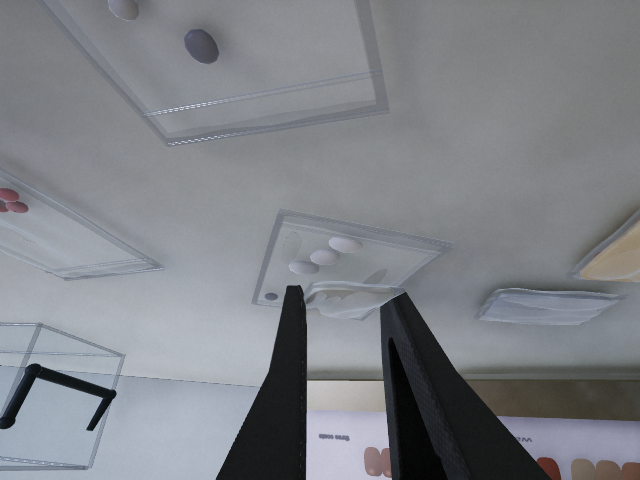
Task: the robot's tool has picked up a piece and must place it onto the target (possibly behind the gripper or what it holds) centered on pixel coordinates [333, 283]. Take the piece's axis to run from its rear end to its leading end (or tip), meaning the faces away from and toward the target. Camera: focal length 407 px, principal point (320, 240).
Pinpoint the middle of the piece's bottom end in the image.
(342, 294)
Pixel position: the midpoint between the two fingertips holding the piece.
(343, 296)
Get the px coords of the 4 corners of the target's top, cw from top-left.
(277, 214), (457, 248), (365, 323), (251, 305)
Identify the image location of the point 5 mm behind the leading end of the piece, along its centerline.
(342, 309)
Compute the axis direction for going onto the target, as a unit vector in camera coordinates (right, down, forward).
[0.08, -0.88, 0.47]
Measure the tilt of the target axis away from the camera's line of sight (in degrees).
68
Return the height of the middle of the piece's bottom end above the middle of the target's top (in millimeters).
3.8
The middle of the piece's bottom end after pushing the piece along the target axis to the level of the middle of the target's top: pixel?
(342, 283)
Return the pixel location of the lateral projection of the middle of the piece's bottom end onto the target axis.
(332, 293)
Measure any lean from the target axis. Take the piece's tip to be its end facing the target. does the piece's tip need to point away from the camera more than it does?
yes
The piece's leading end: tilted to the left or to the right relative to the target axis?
Left
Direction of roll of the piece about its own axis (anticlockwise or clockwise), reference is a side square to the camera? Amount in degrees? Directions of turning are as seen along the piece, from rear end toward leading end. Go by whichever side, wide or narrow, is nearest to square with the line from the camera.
14° clockwise
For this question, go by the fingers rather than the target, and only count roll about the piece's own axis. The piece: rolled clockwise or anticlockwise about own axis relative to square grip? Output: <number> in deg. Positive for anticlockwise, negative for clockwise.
-5
